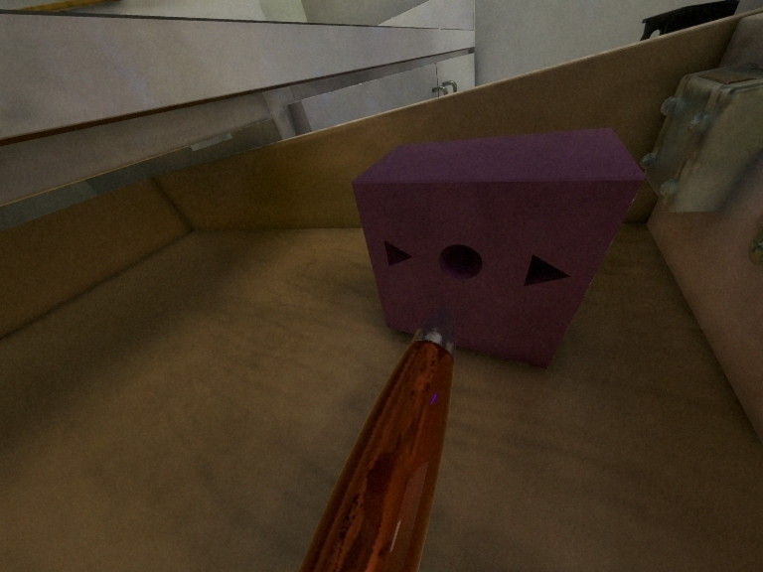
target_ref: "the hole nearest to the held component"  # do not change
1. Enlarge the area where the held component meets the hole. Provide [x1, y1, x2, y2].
[260, 180, 560, 480]
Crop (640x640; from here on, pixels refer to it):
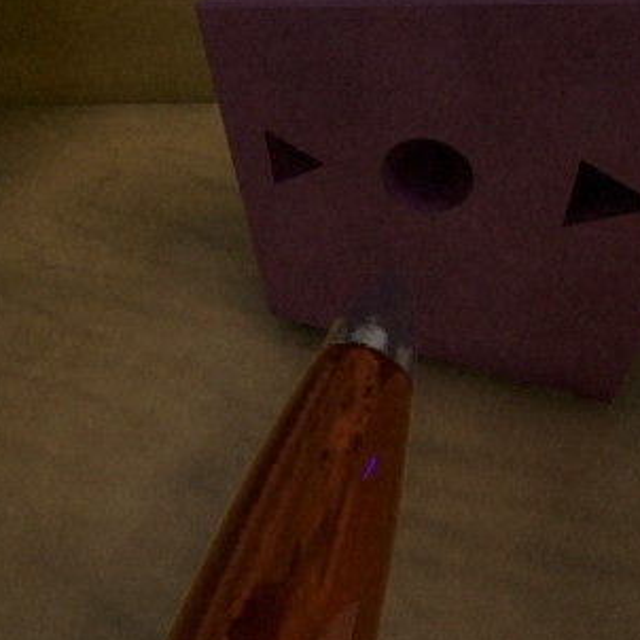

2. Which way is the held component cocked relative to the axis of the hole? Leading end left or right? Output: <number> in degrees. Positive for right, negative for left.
0

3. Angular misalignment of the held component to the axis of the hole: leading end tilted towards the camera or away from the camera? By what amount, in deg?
6 degrees away

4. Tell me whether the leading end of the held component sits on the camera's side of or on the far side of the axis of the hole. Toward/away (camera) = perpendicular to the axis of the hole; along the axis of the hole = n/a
camera's side

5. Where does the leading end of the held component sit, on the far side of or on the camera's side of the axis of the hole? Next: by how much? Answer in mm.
1.8 mm to the camera's side

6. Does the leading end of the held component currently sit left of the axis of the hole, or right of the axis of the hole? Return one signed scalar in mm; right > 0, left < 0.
0.9
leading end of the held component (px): (395, 278)
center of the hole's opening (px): (425, 177)
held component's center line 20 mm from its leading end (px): (347, 418)
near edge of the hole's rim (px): (438, 140)
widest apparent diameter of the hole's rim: 95 px
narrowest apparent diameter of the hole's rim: 72 px
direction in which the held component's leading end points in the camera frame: [0.41, -0.58, 0.71]
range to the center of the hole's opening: 8.3 cm
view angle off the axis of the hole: 38 degrees
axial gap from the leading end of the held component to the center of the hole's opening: 22.4 mm
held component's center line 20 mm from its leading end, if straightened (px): (341, 428)
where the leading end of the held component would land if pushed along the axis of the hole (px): (434, 170)
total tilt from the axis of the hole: 6 degrees
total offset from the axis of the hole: 2.0 mm
